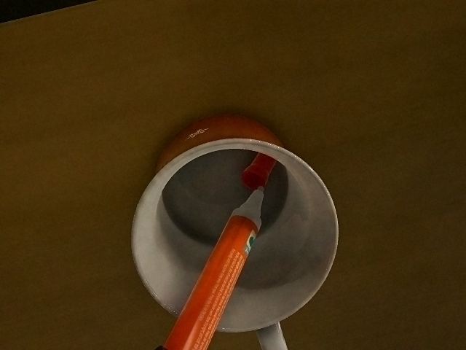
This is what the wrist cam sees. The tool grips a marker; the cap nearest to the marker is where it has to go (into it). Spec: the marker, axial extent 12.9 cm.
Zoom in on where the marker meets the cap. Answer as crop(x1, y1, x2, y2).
crop(220, 120, 320, 220)
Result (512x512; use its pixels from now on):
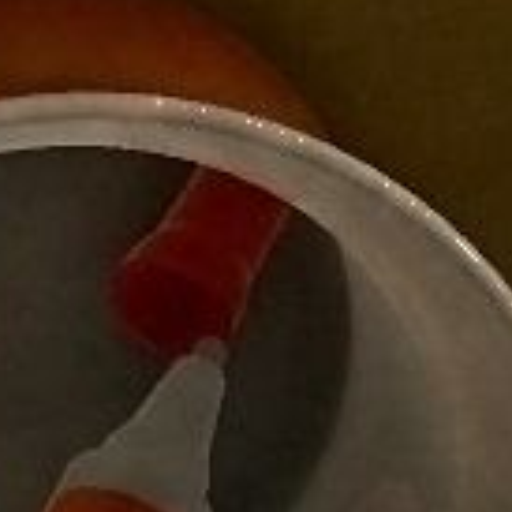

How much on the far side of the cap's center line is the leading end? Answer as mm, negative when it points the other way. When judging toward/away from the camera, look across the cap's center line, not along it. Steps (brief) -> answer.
Leading end at (213, 344), cap at (170, 309)
Gap along the axis ≈ 4.4 mm
Pushed straight in, it lands at (228, 319)
Its miss has a component of 21.5 px closer to the camera
Scale that way ≈ 5.87 px/mm
Offset = 21.5 / 5.87 = 3.7 mm
Answer: -3.7
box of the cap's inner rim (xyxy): [120, 266, 222, 352]
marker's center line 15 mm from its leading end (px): (169, 438)
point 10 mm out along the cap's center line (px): (135, 366)
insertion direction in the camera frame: [0.43, -0.62, 0.65]
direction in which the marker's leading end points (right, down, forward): [0.37, -0.64, 0.67]
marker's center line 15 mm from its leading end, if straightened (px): (160, 435)
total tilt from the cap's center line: 4 degrees
